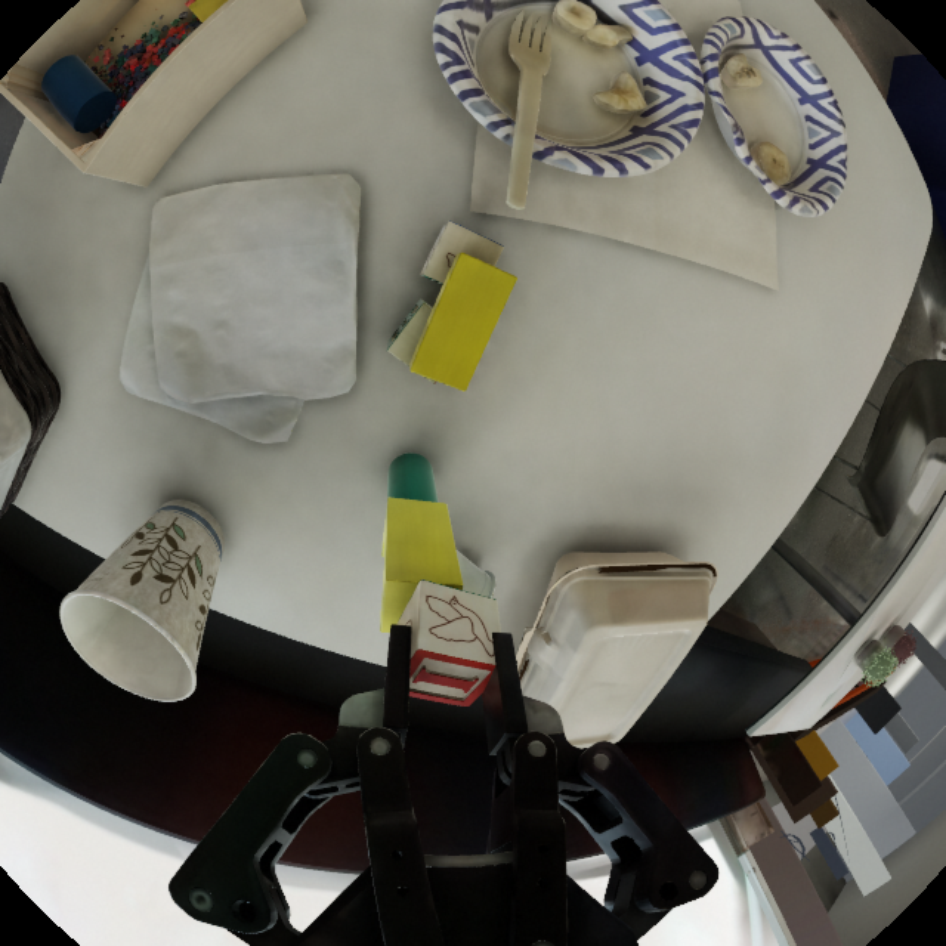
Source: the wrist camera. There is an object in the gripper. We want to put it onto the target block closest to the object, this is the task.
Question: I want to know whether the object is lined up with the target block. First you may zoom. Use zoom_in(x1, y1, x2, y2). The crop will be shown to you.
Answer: zoom_in(310, 490, 570, 750)
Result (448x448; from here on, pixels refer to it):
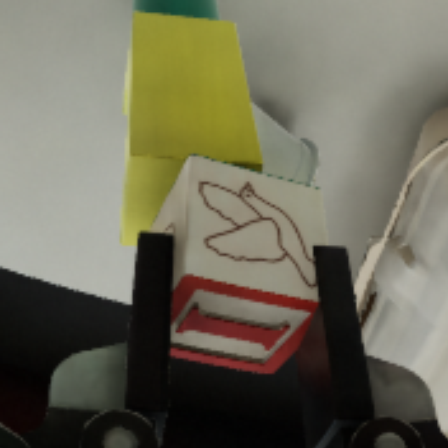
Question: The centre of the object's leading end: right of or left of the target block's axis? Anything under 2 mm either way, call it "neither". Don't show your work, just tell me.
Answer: right
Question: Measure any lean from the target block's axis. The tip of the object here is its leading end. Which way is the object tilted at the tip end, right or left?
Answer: Right
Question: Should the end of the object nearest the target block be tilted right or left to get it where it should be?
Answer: left
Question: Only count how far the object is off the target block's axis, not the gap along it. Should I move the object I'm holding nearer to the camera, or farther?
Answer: I should move it farther.
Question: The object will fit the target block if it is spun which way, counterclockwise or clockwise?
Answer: counterclockwise
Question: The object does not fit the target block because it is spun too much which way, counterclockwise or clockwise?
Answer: clockwise
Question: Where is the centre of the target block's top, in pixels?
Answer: (189, 208)
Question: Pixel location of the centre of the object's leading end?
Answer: (231, 213)
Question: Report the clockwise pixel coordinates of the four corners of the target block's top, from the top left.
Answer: (129, 154), (265, 163), (241, 253), (119, 247)
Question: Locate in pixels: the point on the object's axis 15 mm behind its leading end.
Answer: (232, 269)
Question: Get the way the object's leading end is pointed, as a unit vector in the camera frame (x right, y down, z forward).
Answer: [-0.05, -0.52, 0.85]
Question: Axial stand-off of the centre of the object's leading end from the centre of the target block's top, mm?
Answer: 5 mm
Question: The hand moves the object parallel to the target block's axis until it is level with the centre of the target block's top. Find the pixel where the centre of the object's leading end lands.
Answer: (228, 197)
